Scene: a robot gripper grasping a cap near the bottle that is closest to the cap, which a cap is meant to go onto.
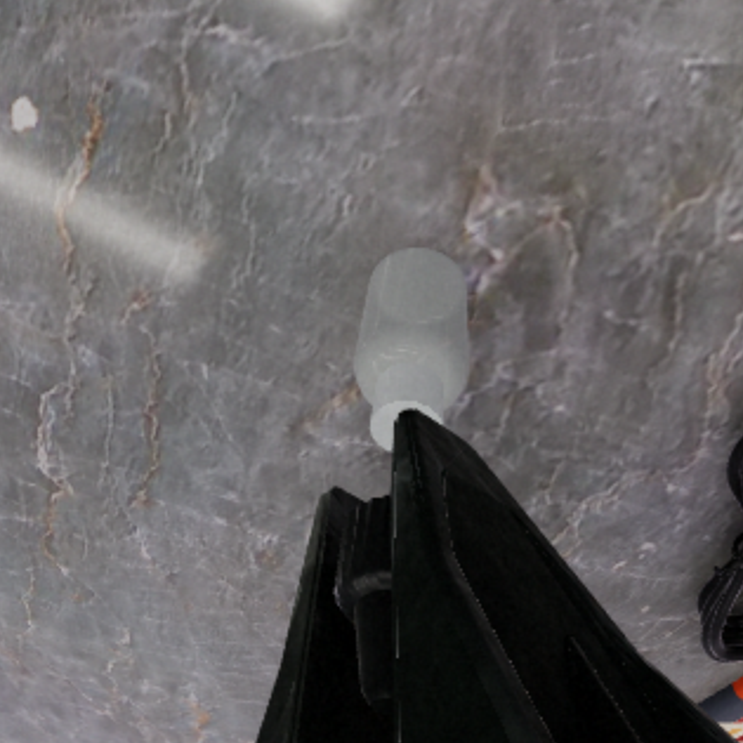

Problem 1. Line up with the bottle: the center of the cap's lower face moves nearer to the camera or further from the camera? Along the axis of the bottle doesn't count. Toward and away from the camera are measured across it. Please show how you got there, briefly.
Leading end at (400, 532), bottle at (406, 428)
Gap along the axis ≈ 23.5 mm
Pushed straight on, it lands at (408, 415)
Its miss has a component of 13.3 px nearer to the camera
Scale that way ≈ 4.73 px/mm
Offset = 13.3 / 4.73 = 2.8 mm
Answer: Further
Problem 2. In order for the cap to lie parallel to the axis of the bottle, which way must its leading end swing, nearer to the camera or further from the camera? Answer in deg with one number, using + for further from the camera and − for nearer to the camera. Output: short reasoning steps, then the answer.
If it were straight, the cap would be seen about 51° from end-on
It's seen about 50° from end-on
Its tail end leans 51 - 50 = 1° nearer to the camera, so its leading end points further from the camera
Answer: -1
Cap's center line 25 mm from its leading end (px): (390, 702)
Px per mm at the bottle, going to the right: 6.3
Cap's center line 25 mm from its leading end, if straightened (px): (389, 703)
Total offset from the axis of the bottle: 2.8 mm
